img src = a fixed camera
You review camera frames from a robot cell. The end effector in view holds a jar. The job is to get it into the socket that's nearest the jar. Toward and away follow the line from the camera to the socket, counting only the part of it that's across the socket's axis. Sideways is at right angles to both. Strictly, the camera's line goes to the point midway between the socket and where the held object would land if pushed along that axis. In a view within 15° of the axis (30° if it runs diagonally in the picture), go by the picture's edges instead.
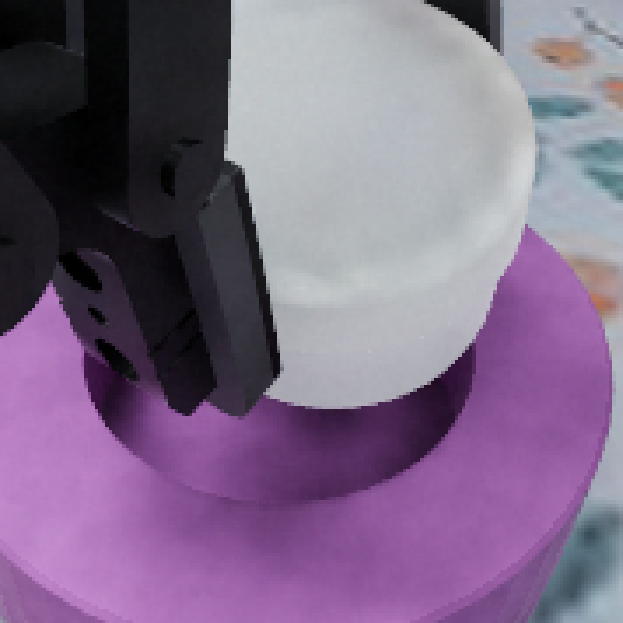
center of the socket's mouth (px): [277, 337]
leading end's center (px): [327, 256]
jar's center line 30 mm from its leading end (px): [322, 107]
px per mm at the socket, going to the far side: 4.7
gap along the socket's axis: 6.9 mm
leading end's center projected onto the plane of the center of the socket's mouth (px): [326, 293]
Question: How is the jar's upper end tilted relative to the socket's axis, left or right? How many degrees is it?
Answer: left, 1.2°
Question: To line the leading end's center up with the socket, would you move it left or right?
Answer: left
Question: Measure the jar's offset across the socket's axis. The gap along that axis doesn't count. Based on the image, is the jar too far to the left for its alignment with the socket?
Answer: No
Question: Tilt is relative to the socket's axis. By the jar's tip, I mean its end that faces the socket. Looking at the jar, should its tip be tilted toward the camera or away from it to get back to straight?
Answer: toward
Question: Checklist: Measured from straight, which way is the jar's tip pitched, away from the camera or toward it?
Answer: The tip is pitched 14.7° away from the camera.
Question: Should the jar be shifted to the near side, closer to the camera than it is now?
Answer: Yes
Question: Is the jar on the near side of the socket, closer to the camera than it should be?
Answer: No
